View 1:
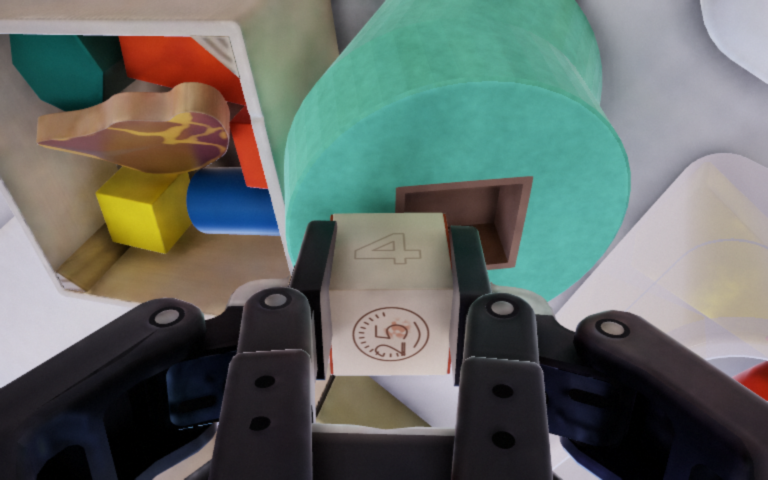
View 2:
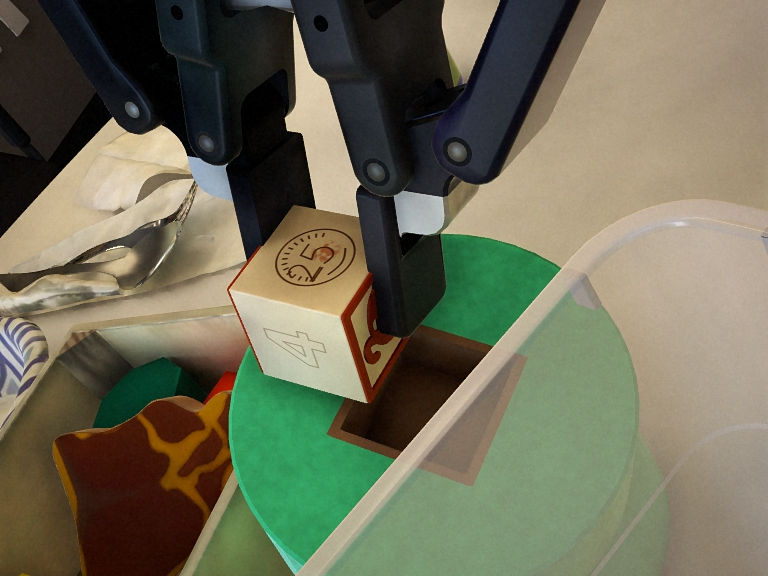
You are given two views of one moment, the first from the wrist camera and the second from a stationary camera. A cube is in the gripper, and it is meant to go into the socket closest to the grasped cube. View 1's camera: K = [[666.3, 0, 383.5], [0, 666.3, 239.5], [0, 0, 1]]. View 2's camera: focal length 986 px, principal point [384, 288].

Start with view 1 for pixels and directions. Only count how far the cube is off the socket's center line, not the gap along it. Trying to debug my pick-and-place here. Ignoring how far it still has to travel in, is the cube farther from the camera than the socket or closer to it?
Closer
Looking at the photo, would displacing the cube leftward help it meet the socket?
No
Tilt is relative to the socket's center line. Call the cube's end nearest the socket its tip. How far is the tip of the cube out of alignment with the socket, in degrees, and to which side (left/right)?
4.9 degrees, right
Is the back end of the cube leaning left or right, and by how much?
Left, 4.9°
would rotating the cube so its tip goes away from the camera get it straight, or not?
no
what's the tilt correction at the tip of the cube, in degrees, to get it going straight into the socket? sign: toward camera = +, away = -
+8.6°
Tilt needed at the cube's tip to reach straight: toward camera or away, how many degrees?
Toward, 8.6°
